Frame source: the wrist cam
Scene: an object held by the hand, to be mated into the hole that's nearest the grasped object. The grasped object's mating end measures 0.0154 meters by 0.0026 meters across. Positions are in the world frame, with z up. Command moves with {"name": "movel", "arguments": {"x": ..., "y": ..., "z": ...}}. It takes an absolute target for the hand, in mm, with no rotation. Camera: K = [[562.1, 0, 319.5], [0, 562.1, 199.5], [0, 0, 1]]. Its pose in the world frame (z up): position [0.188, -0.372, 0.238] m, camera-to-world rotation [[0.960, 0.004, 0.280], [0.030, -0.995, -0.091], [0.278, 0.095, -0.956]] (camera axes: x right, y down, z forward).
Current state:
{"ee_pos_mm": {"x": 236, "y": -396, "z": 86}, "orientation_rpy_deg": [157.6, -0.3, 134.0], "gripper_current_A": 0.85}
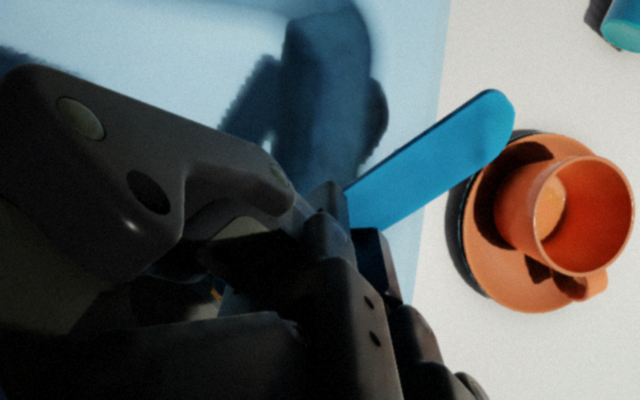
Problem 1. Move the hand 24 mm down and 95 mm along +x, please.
{"name": "movel", "arguments": {"x": 331, "y": -396, "z": 62}}

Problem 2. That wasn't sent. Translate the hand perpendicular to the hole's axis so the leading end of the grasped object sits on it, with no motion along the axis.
{"name": "movel", "arguments": {"x": 240, "y": -399, "z": 85}}
